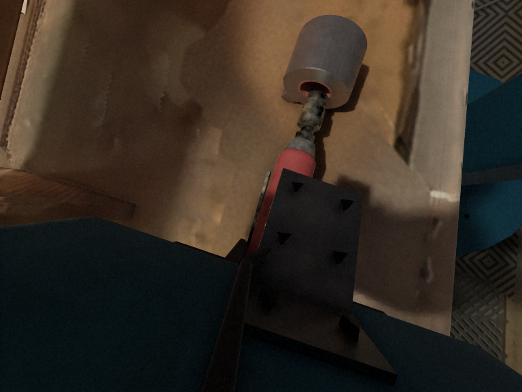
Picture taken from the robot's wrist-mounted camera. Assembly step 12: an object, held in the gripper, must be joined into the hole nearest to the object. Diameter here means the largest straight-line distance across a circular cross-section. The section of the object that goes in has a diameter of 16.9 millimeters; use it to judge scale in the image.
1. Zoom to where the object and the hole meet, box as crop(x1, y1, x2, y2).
crop(270, 70, 390, 190)
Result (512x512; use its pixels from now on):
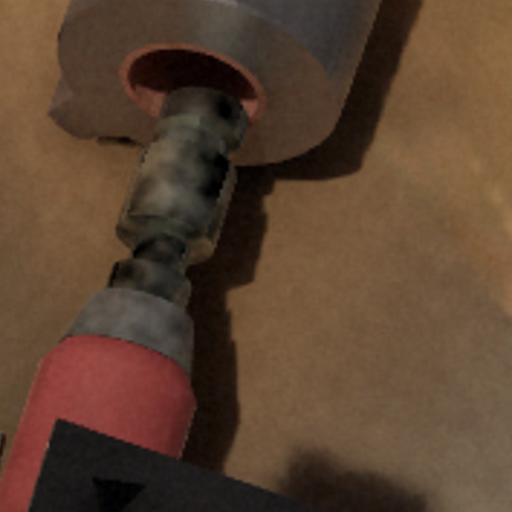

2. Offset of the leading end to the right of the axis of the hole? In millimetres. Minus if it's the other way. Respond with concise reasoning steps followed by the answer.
Leading end at (206, 109), hole at (191, 91)
Gap along the axis ≈ 1.8 mm
Pushed straight in, it lands at (209, 99)
Its miss has a component of 20.2 px right
Scale that way ≈ 5.89 px/mm
Offset = 20.2 / 5.89 = 3.4 mm
Final answer: 3.4

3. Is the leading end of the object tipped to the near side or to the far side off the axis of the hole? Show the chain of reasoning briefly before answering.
If it were straight, the object would be seen about 62° from end-on
It's seen about 58° from end-on
Its rear end leans 62 - 58 = 4° to the near side, so its leading end points to the far side
Final answer: far side

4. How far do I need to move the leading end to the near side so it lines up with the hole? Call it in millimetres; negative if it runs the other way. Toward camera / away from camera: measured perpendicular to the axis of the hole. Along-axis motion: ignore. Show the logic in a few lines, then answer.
Leading end at (206, 109), hole at (191, 91)
Gap along the axis ≈ 1.8 mm
Pushed straight in, it lands at (209, 99)
Its miss has a component of 2.9 px to the far side
Scale that way ≈ 3.23 px/mm
Offset = 2.9 / 3.23 = 0.9 mm
Final answer: 0.9

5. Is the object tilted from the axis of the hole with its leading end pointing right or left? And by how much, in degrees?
1 deg left
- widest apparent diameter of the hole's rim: 133 px
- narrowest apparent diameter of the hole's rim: 73 px
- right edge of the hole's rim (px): (255, 110)
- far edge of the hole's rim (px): (180, 123)
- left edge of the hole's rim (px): (127, 72)
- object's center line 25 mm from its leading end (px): (161, 246)
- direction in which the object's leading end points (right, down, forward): [0.32, -0.95, 0.05]
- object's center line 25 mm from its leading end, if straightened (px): (156, 249)
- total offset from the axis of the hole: 3.5 mm
